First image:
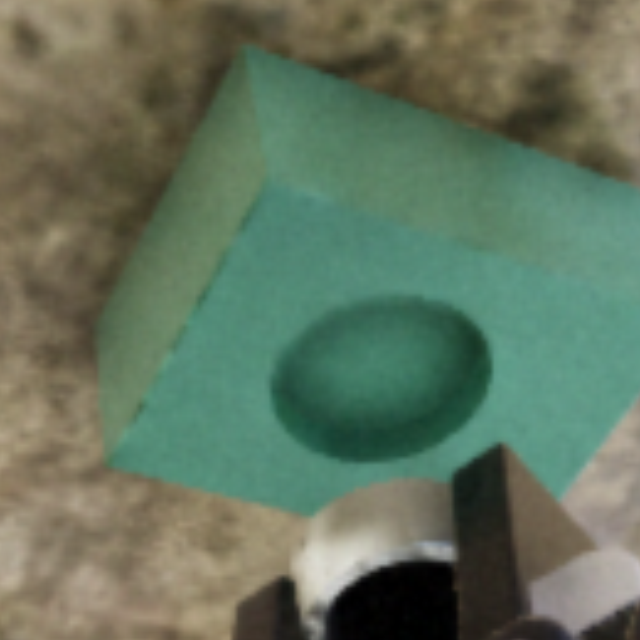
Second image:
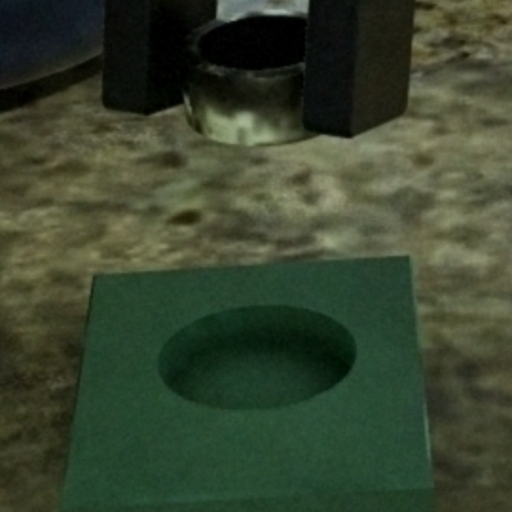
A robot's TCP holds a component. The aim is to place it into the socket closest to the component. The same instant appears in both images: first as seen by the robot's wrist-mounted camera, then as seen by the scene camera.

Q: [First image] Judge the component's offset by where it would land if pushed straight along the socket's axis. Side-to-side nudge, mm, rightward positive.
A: 3.1 mm
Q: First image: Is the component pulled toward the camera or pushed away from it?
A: pulled
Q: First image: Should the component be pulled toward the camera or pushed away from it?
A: pushed
